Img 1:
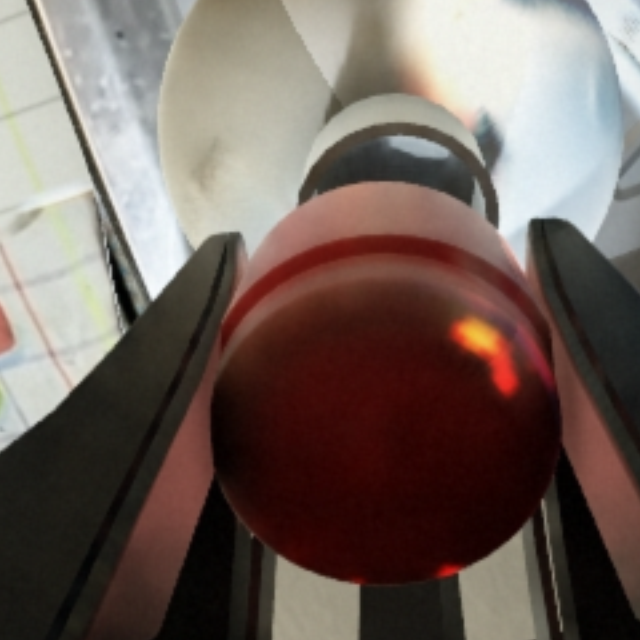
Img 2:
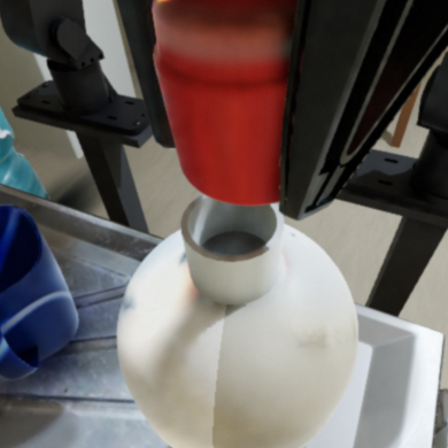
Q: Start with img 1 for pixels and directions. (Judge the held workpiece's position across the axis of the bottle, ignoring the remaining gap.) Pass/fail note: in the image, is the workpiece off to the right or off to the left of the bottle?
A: Off to the left

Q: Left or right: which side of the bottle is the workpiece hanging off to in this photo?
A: left

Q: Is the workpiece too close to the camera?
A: No.

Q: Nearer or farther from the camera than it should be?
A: farther

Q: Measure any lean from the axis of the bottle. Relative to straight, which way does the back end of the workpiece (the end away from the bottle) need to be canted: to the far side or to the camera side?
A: Far side

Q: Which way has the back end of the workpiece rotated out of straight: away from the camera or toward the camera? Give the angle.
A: Toward the camera, 4°

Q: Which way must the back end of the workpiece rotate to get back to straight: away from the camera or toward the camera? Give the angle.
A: Away from the camera, 4°
